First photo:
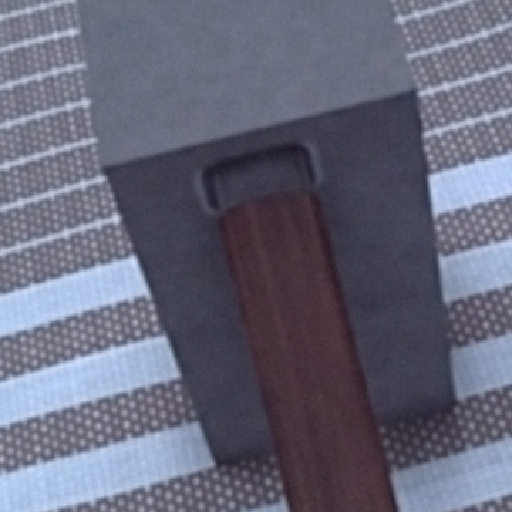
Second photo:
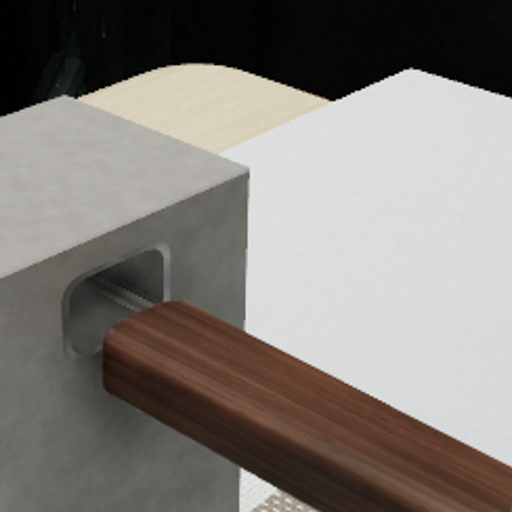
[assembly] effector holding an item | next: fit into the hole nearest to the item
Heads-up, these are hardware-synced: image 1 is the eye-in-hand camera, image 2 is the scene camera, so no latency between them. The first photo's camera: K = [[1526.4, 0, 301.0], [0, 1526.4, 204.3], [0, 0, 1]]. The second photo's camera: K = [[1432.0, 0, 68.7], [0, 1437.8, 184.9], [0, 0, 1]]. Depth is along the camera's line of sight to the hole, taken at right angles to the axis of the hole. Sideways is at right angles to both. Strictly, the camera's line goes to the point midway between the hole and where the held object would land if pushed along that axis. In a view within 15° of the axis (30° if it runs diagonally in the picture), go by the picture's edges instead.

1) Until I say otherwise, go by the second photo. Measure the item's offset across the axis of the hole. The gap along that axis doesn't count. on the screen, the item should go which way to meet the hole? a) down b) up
b
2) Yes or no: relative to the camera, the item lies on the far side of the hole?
Yes
